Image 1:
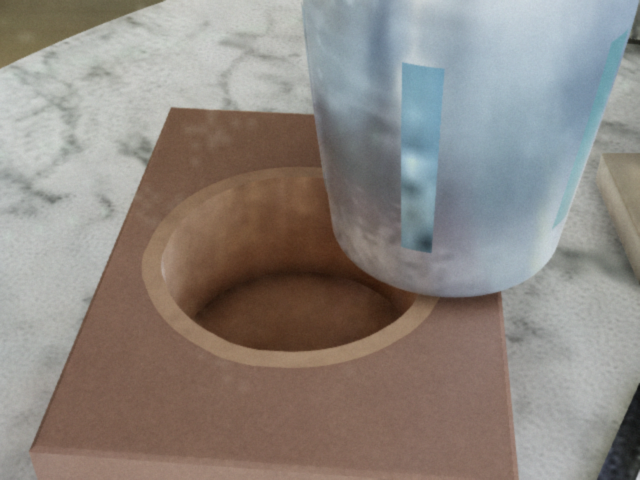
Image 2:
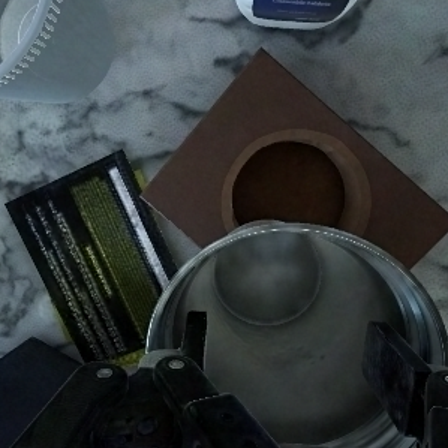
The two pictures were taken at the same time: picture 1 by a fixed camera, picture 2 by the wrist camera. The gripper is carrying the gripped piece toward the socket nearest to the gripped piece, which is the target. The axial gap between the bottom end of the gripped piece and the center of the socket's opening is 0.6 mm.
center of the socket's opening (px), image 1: (295, 254)
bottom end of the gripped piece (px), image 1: (441, 227)
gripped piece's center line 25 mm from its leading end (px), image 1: (448, 155)
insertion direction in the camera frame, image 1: [0.00, 0.77, 0.64]
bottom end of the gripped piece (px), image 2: (267, 272)
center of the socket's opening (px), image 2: (294, 203)
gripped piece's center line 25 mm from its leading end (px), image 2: (270, 284)
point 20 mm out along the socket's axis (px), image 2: (299, 207)
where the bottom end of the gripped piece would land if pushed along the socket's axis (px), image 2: (266, 271)
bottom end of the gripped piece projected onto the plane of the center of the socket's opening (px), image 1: (440, 229)
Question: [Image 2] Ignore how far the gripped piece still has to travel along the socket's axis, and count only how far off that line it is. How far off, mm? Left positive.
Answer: 15 mm
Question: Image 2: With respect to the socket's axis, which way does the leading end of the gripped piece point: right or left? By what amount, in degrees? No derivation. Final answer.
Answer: 1° left
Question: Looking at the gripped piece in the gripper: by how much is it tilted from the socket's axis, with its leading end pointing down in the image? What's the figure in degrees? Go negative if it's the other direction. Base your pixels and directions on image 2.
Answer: 0
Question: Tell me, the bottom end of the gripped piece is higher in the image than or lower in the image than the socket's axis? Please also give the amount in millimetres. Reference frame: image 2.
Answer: 41 mm lower
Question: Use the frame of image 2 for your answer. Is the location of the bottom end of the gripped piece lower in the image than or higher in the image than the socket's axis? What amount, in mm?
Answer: 41 mm lower
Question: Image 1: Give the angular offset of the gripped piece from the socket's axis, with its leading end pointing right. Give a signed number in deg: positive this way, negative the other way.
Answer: 0
